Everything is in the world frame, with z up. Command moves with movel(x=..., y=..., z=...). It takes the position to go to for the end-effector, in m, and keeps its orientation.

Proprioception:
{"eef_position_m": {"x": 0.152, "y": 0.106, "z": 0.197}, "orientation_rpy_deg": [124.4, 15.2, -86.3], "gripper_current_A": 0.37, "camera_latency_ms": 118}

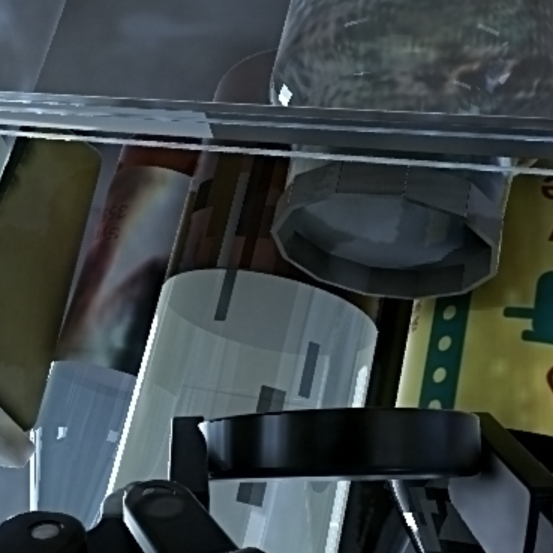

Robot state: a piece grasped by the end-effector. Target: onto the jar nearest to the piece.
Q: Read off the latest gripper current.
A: 0.37 A
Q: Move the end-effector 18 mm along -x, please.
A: movel(x=0.134, y=0.106, z=0.197)
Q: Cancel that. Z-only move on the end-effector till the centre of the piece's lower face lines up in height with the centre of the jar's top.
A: movel(x=0.152, y=0.106, z=0.154)
